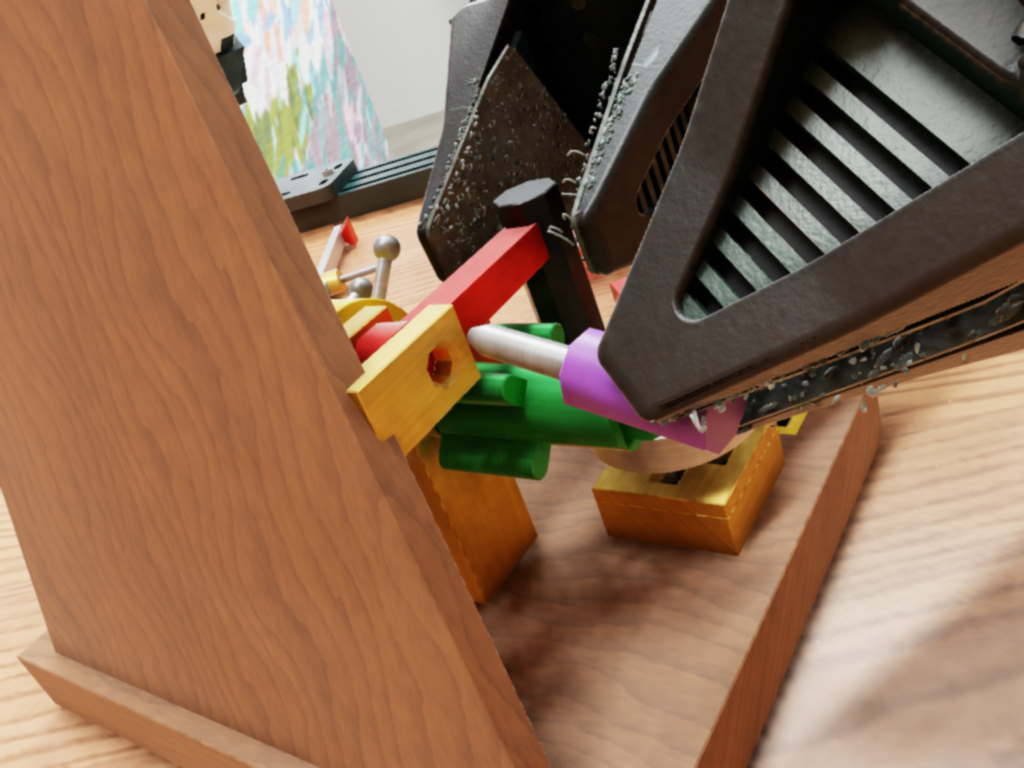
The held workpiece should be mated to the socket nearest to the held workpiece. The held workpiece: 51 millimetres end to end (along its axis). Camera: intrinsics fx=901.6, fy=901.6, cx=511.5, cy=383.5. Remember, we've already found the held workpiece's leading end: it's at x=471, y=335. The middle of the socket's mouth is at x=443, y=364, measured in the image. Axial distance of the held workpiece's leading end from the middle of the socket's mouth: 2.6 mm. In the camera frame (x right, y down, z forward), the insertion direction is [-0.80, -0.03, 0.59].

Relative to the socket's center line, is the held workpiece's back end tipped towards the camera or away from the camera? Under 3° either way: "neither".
neither
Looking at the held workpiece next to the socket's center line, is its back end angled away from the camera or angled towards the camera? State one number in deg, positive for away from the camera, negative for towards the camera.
-2
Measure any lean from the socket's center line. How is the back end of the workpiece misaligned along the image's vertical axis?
Tilted down
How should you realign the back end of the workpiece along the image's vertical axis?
Tilt it up
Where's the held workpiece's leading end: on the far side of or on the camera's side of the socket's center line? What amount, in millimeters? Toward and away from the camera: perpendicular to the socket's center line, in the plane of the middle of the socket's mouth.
Far side, 4.5 mm
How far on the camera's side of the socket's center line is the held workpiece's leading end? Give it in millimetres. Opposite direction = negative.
-4.5
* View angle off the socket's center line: 49°
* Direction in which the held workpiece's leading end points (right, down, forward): [-0.76, -0.25, 0.60]
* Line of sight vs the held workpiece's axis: 50°
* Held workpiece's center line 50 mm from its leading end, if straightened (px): x=734, y=335
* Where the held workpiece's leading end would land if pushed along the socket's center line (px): x=460, y=335
